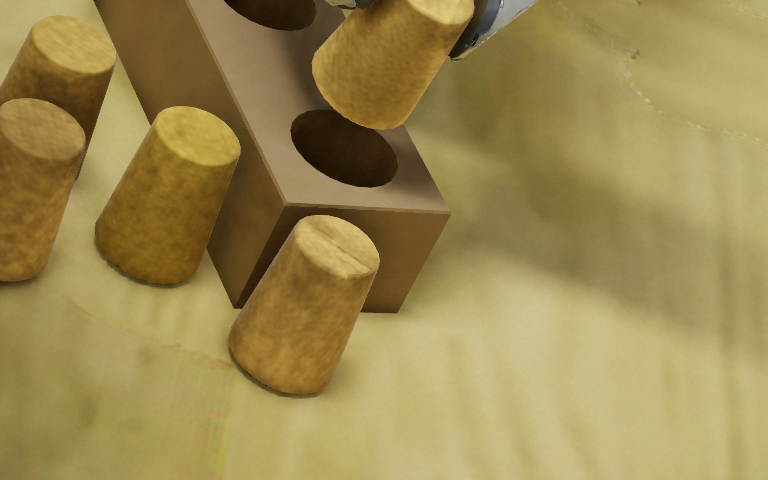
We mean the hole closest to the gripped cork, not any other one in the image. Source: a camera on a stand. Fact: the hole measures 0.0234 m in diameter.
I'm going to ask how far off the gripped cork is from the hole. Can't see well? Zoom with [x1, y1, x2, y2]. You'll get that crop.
[210, 0, 500, 290]
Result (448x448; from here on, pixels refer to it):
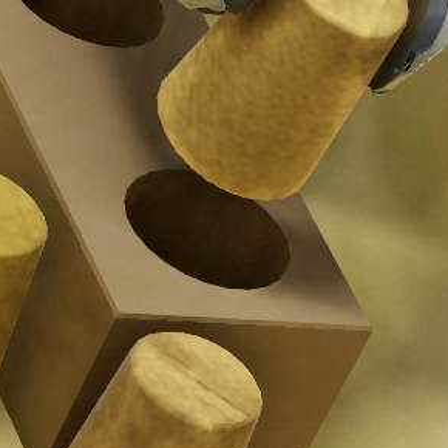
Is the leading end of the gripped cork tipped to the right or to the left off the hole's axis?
left
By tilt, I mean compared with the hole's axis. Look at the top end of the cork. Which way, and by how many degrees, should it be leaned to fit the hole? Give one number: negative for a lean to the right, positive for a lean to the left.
+9°
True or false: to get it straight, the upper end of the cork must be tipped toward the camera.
False
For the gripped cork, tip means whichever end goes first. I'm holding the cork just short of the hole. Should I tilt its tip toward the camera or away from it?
Toward the camera.
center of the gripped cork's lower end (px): [231, 134]
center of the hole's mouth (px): [207, 228]
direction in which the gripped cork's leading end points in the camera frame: [-0.49, 0.59, 0.64]
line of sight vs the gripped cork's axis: 52°
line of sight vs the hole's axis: 56°
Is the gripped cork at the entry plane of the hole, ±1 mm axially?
no
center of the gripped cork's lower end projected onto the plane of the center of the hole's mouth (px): [188, 220]
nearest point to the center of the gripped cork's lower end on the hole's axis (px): [250, 143]
